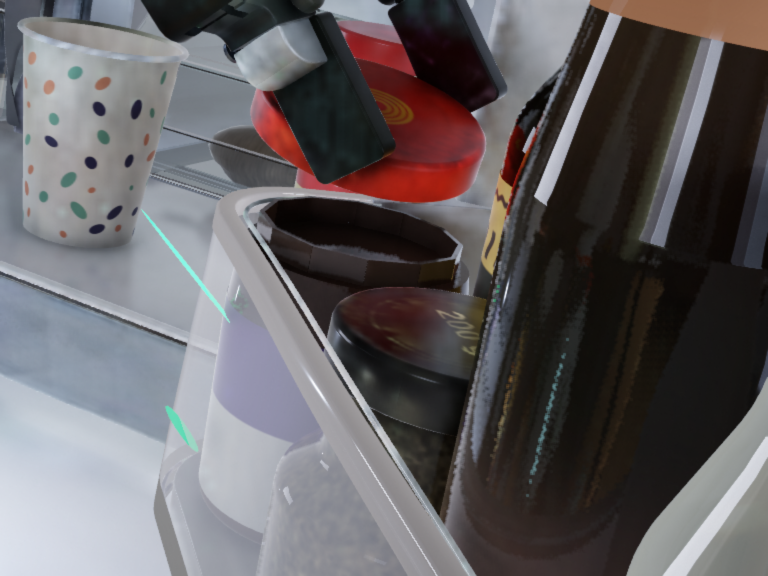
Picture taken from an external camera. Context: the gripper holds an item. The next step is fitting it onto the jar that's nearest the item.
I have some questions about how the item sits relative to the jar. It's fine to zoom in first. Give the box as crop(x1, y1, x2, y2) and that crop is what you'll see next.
crop(140, 0, 550, 410)
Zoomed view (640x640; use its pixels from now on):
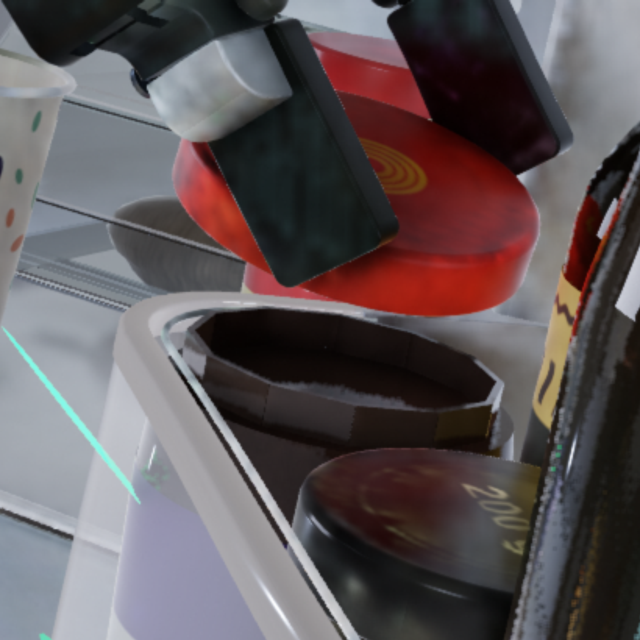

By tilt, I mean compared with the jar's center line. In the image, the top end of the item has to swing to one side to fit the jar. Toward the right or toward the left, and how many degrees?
Toward the left, 6°

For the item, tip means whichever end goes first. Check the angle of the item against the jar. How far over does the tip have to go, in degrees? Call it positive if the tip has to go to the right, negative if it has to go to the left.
+6°

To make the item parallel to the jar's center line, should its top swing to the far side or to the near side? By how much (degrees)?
Far side, 13°

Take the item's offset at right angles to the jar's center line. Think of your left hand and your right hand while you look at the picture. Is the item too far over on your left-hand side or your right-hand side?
It's too far over on the left-hand side.

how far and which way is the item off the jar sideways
4.5 mm left

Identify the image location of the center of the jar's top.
(348, 354)

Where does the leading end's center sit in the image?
(350, 219)

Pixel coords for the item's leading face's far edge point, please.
(369, 152)

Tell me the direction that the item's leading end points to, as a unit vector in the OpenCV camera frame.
[-0.29, 0.81, 0.51]

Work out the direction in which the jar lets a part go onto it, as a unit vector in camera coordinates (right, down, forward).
[-0.21, 0.93, 0.31]

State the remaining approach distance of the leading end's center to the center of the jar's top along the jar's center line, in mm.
23.9 mm

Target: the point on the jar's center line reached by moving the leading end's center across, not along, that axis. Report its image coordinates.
(375, 225)

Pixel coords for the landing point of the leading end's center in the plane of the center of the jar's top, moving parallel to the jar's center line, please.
(323, 349)
